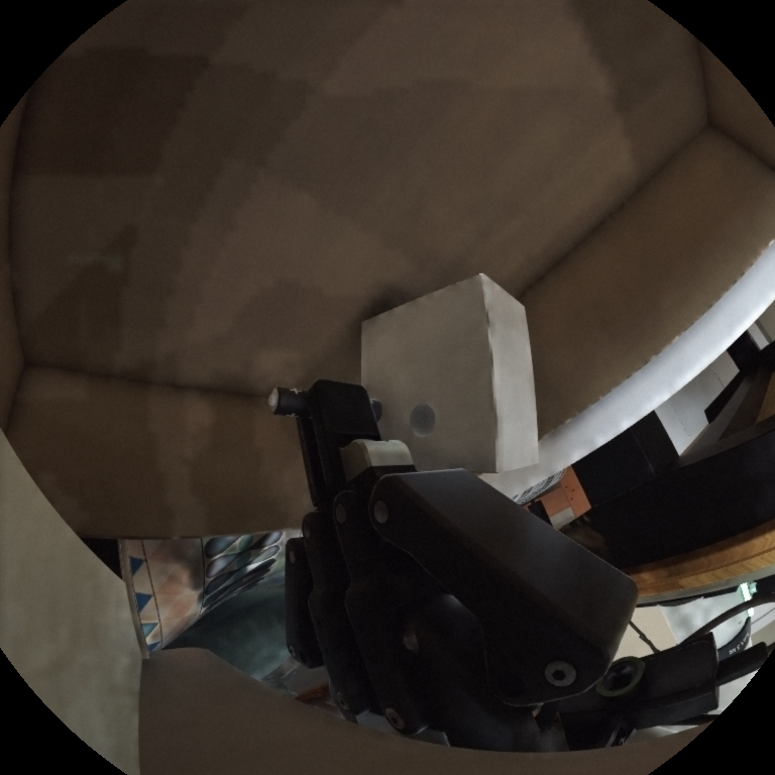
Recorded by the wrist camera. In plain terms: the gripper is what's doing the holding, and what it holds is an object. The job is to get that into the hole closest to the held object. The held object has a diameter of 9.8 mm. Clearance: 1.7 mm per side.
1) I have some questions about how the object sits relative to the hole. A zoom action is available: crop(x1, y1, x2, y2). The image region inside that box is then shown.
crop(350, 360, 460, 470)
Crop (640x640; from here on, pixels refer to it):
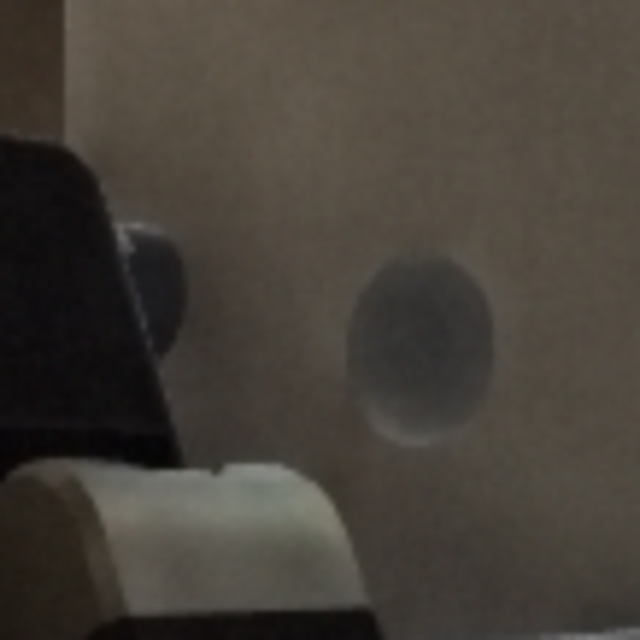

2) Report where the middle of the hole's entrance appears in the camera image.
(417, 349)

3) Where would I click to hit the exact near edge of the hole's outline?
(494, 355)

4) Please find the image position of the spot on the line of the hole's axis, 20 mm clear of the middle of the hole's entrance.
(205, 334)

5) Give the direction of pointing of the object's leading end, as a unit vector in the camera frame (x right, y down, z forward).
[0.77, 0.13, 0.62]

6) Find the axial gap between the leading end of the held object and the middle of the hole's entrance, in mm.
13

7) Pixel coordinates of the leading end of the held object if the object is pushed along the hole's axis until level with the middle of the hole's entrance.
(284, 310)

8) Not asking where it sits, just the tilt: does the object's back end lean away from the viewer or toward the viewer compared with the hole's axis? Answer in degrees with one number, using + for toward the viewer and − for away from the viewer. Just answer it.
-5

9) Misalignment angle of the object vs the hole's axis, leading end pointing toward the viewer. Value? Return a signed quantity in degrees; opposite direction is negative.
5

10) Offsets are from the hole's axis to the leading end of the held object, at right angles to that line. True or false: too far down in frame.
False

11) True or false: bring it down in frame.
True

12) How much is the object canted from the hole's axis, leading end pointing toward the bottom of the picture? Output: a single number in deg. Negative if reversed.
1

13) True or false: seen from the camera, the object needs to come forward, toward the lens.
True

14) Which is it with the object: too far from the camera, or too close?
Too far from the camera, 13 mm.
